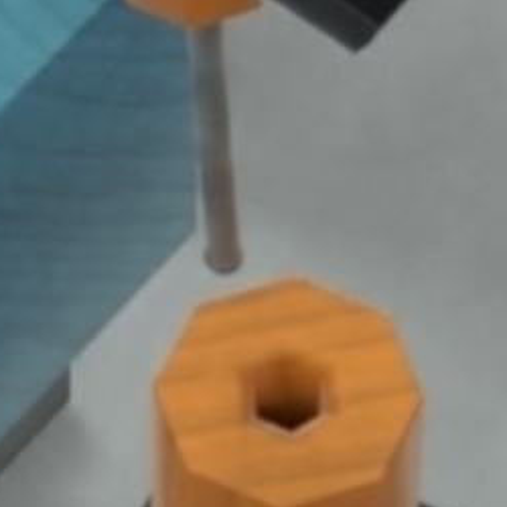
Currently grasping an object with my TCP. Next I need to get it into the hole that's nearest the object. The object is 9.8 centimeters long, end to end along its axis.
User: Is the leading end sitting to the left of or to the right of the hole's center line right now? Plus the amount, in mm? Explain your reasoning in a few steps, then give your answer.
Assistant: Leading end at [224, 266], hole at [288, 390]
Gap along the axis ≈ 8.4 mm
Pushed straight in, it lands at [223, 315]
Its miss has a component of 66.8 px to the left
Scale that way ≈ 11.45 px/mm
Offset = 66.8 / 11.45 = 5.8 mm
Final answer: 5.8 mm left
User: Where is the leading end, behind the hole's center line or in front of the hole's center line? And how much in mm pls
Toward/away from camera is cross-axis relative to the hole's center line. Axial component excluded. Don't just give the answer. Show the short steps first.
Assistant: Leading end at [224, 266], hole at [288, 390]
Gap along the axis ≈ 8.4 mm
Pushed straight in, it lands at [223, 315]
Its miss has a component of 73.3 px away from the viewer
Scale that way ≈ 9.9 px/mm
Offset = 73.3 / 9.9 = 7.4 mm
Final answer: 7.4 mm behind
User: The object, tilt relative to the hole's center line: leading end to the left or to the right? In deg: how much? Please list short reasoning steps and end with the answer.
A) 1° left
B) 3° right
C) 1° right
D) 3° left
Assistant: Leading end at [224, 266]
30 mm back along its center line: [209, 78]
If it were straight, that would be at [228, 82]
The difference has a component of 19.4 px to the left
At about 11.97 px/mm, that's 19.4 / 11.97 = 1.6 mm
Its upper end leans asin(1.6 / 30) = 3° that way, so its leading end points to the right
Final answer: B
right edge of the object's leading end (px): [245, 266]
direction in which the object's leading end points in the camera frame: [0.02, 0.49, 0.87]
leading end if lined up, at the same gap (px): [289, 342]
